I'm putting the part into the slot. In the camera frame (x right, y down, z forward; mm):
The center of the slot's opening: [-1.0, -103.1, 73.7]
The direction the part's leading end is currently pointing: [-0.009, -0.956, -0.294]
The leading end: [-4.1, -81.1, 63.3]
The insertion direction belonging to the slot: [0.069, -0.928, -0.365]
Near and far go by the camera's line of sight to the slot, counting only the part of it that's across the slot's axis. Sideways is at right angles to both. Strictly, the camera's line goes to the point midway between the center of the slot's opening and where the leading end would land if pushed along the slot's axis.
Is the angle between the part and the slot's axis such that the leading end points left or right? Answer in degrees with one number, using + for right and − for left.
-4
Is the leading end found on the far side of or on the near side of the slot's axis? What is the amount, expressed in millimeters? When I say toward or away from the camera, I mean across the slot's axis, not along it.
17.6 mm to the near side
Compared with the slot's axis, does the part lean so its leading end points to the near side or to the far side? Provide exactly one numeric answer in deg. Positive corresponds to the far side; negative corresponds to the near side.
+5
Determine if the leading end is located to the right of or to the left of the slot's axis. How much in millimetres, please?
3.2 mm left
